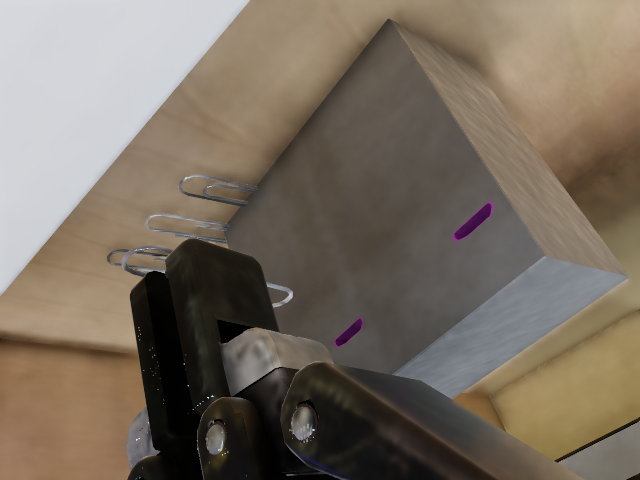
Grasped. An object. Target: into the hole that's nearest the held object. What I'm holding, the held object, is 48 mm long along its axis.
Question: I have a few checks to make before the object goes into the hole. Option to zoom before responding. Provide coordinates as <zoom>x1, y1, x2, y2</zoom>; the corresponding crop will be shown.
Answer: <zoom>210, 220, 370, 380</zoom>
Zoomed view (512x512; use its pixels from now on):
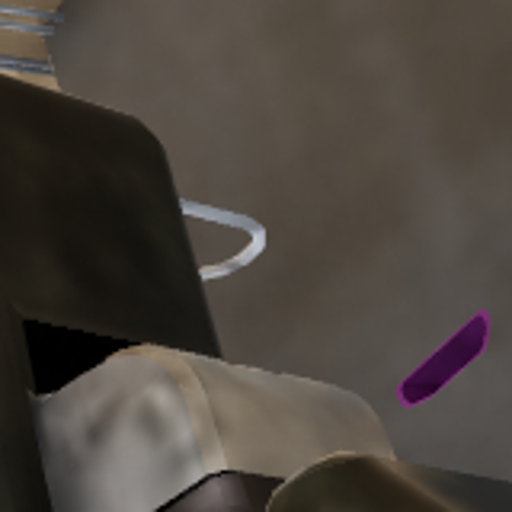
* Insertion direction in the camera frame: [0.75, 0.14, 0.64]

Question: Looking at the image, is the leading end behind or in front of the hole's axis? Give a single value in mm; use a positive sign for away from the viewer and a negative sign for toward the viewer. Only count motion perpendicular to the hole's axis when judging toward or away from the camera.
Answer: 4

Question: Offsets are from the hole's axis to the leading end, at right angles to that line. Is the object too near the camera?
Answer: No

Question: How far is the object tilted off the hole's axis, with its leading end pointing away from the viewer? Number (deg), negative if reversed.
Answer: 7.0

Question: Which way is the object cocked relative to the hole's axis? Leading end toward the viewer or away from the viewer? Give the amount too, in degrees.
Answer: Away, 7.0 degrees
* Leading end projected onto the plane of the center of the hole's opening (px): (421,276)

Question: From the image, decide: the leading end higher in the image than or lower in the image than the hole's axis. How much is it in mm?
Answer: Higher, 7 mm

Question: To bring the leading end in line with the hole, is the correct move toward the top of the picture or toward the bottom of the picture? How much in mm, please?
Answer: Down, 7 mm
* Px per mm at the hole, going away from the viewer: 8.1
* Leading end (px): (248,259)
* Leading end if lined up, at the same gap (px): (270,353)

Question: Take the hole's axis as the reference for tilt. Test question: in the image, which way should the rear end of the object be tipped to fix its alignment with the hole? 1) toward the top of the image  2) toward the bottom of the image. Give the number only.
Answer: 2

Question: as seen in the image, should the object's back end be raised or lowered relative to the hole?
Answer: it should be lowered.
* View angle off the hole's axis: 46.4 degrees
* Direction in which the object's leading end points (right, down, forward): [0.66, 0.26, 0.71]
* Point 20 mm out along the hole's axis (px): (260,352)
